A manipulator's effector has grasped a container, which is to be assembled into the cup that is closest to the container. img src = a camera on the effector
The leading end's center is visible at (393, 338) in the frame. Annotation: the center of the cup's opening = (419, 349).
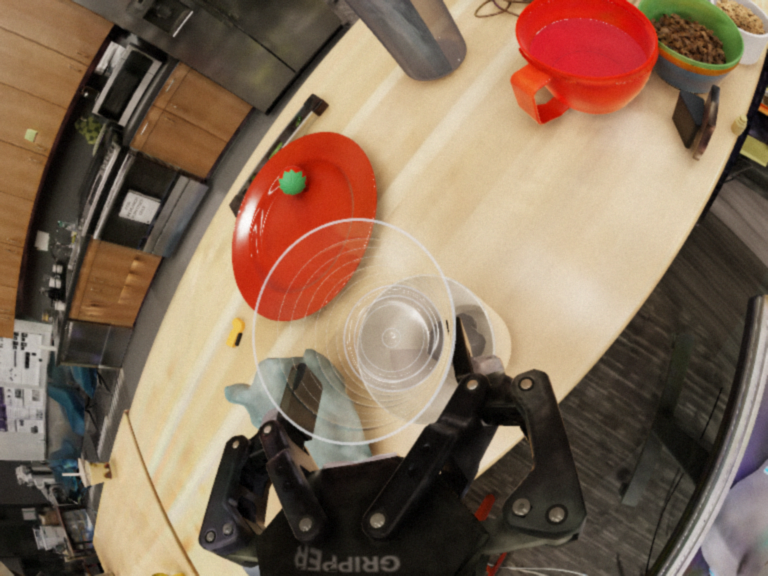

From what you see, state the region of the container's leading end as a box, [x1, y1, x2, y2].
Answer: [347, 287, 443, 389]
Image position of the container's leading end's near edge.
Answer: (444, 338)
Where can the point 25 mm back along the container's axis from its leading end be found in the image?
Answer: (376, 335)
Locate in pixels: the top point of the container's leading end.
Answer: (394, 287)
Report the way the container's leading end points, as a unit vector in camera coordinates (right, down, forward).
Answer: [0.37, 0.19, 0.91]
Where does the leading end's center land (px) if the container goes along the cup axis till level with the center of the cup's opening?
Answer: (411, 339)
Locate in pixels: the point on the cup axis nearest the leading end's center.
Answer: (402, 349)
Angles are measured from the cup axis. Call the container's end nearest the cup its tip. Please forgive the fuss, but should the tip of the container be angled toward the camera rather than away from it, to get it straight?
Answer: Yes
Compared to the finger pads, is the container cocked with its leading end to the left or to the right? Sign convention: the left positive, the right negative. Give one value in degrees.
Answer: -3
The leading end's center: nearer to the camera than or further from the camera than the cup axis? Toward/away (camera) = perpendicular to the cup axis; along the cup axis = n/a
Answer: Further
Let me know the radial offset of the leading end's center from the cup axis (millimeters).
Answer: 8.7
